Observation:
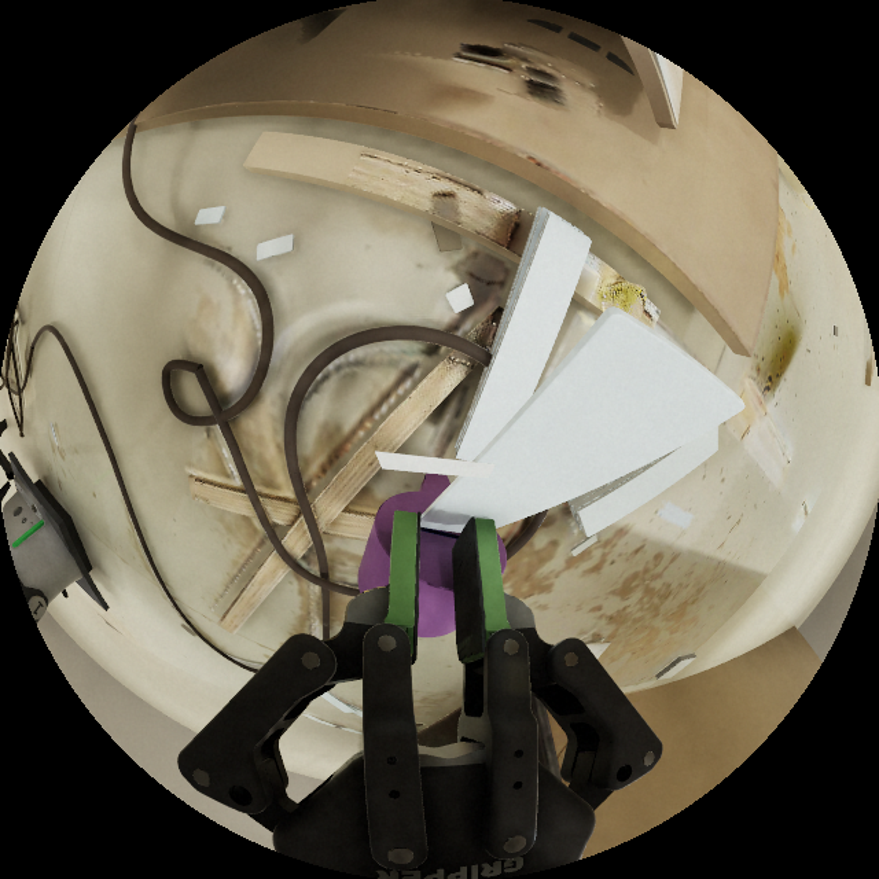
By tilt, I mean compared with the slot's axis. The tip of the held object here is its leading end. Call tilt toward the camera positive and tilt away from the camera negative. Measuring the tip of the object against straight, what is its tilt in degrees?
-39°
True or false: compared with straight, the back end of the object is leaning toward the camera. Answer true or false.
true
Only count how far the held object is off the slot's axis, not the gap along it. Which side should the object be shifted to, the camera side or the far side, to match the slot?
The camera side, 1.8 mm.
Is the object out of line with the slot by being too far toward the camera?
No
